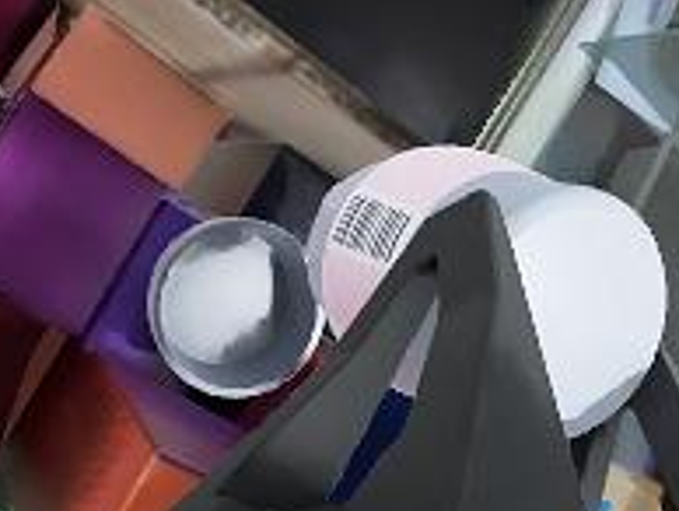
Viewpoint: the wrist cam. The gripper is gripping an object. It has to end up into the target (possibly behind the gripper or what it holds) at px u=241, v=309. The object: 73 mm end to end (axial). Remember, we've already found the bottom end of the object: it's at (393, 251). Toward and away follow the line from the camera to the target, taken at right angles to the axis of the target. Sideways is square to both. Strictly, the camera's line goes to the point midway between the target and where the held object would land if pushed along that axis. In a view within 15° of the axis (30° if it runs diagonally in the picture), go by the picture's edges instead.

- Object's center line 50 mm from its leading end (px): (503, 294)
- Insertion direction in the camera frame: [-0.54, 0.03, 0.84]
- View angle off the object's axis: 27 degrees

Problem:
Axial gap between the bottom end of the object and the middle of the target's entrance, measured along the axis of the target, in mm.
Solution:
Can't tell exactly at this size: about 45 to 70 mm. A closer look would help.
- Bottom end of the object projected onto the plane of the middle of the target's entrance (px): (322, 230)
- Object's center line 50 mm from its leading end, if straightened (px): (507, 283)

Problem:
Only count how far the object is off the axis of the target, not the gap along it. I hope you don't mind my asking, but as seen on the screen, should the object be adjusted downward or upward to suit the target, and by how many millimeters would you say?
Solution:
Downward, 32 mm

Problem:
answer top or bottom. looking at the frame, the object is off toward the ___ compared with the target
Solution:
top

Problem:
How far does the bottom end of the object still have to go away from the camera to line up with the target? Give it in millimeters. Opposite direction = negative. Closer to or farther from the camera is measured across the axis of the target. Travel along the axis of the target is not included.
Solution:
-12

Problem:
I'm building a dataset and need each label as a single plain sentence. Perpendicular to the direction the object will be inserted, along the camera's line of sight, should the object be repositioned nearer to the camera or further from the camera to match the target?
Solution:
It should be repositioned nearer to the camera.

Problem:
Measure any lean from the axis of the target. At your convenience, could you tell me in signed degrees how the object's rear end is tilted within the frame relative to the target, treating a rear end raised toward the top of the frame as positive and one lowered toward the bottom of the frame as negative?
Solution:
-3°

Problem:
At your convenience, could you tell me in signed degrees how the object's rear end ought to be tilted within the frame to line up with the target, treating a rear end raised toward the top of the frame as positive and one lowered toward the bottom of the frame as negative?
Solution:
+3°
